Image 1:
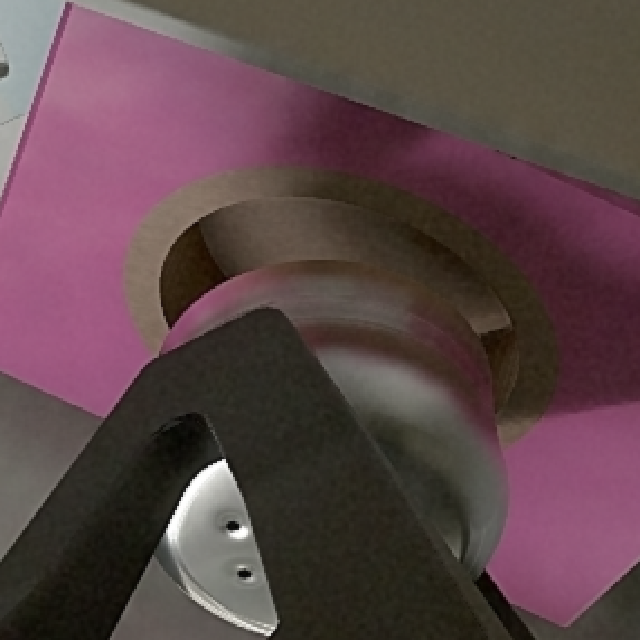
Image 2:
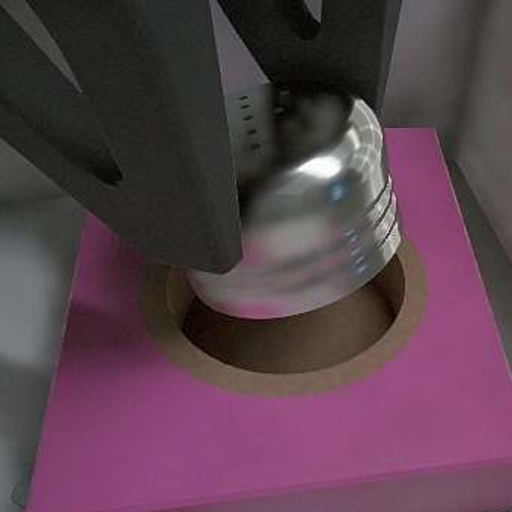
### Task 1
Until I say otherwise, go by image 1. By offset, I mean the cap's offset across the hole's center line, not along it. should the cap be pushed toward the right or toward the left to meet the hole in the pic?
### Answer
toward the left

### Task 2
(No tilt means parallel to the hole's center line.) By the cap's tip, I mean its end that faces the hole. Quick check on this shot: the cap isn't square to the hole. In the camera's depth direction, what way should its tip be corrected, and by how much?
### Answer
Toward the camera, 13.8°

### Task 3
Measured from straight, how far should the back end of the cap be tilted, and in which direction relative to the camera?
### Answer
13.8°, away from the camera

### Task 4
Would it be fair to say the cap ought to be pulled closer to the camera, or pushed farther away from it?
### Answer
pulled

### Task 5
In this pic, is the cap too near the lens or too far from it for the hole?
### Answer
Too far

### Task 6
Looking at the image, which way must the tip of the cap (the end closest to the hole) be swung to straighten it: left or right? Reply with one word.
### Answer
right

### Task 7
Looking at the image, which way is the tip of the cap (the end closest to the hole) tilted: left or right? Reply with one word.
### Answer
left

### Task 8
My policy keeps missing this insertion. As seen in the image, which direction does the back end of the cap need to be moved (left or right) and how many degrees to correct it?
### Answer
Left, 11.8 degrees
